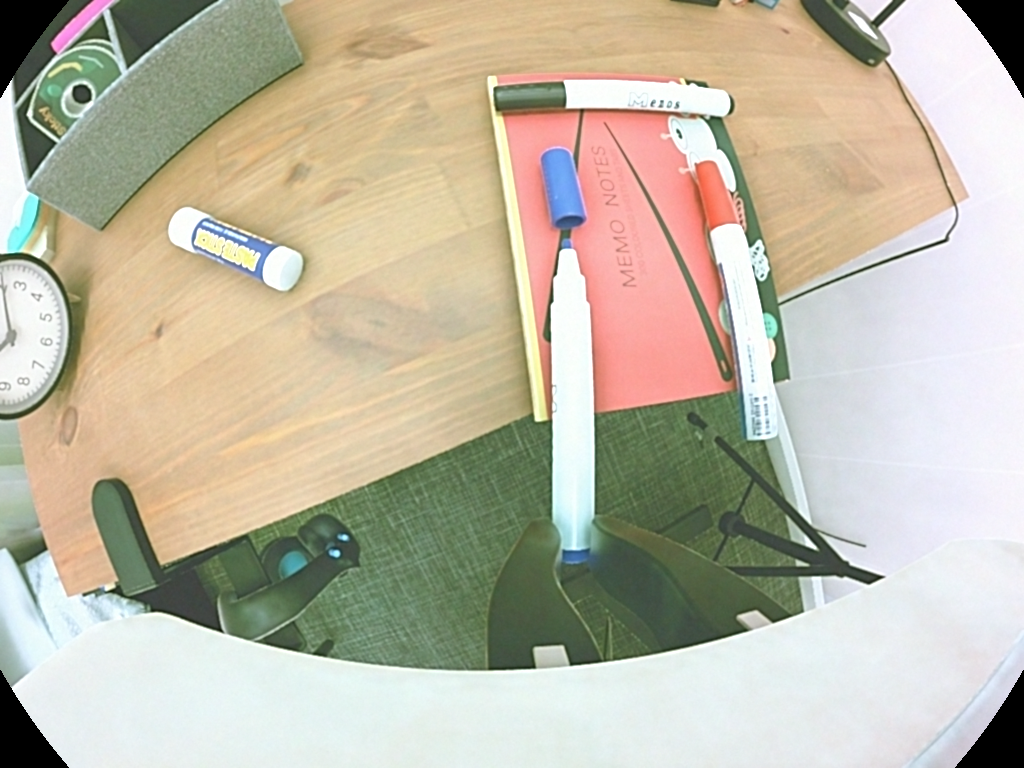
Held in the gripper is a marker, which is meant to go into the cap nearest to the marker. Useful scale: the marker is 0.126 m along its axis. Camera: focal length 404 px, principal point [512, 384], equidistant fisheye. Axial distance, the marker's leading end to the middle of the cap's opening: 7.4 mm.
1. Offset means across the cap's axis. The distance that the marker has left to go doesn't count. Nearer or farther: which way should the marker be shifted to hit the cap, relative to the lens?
Nearer
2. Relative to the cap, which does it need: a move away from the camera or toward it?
toward
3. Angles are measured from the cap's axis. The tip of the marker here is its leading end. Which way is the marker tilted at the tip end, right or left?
Right
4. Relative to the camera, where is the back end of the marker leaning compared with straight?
Toward the camera
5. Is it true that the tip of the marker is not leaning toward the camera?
Yes
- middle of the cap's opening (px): [569, 222]
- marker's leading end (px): [566, 240]
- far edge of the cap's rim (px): [570, 227]
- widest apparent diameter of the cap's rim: 29 px
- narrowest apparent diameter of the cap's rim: 12 px
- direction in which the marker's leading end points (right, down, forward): [0.00, -0.99, 0.16]
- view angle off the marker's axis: 60.8°
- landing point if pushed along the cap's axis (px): [563, 224]
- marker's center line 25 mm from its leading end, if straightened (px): [576, 297]
